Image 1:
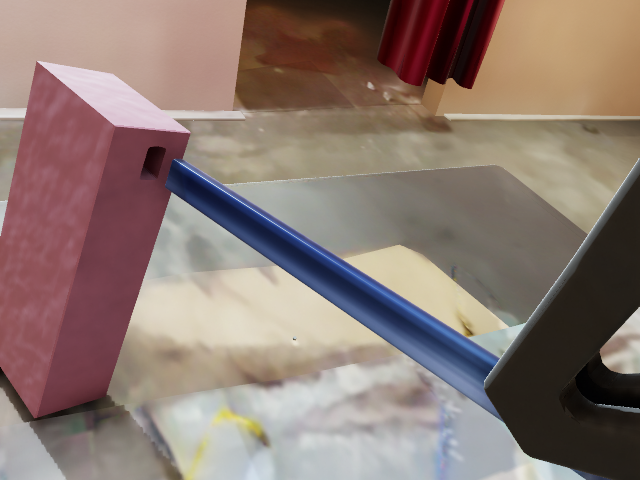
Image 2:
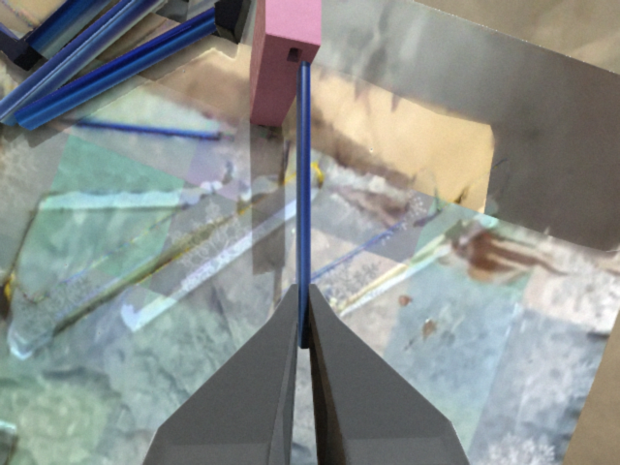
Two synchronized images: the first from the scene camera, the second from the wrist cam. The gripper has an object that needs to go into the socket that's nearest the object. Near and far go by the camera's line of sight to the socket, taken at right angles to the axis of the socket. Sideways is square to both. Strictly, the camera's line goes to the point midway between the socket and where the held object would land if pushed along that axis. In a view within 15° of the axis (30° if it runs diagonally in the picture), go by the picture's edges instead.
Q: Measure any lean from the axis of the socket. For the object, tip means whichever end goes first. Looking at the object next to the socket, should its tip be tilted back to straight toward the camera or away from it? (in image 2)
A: Its tip should be tilted back toward the camera.
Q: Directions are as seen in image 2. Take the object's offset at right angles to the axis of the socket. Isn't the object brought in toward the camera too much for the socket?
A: No
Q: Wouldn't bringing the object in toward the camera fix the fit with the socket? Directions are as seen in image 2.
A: Yes
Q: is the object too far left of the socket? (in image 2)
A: no
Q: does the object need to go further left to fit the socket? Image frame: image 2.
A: yes
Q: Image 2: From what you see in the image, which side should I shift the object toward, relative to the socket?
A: The left
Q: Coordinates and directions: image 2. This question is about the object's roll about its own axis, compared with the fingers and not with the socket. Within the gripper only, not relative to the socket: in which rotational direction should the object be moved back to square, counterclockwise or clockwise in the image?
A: Counterclockwise
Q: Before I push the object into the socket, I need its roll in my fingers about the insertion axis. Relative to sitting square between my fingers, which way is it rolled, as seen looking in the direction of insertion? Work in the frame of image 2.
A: Clockwise
